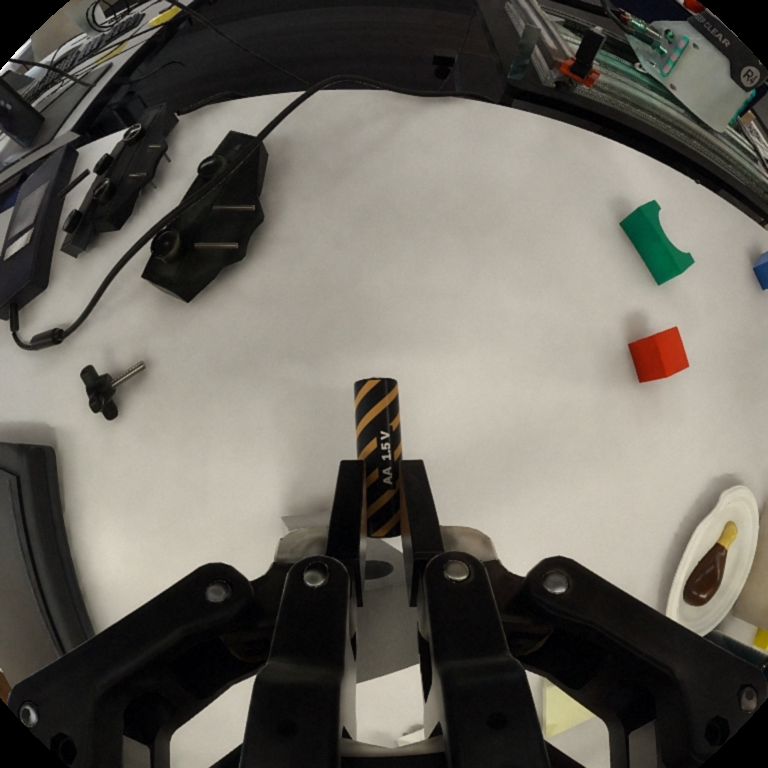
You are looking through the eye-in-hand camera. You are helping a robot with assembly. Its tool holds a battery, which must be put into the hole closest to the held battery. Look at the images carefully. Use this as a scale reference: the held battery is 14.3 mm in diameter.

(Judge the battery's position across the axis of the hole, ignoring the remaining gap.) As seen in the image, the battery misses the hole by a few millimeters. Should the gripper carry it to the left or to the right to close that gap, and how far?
To the left, 6 mm
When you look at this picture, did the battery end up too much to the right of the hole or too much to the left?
right
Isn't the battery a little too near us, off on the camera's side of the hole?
Yes
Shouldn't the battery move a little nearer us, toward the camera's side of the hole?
No
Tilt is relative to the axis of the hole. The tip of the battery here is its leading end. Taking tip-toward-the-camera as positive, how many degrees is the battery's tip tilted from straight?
4 degrees
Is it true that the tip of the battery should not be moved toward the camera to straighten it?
Yes
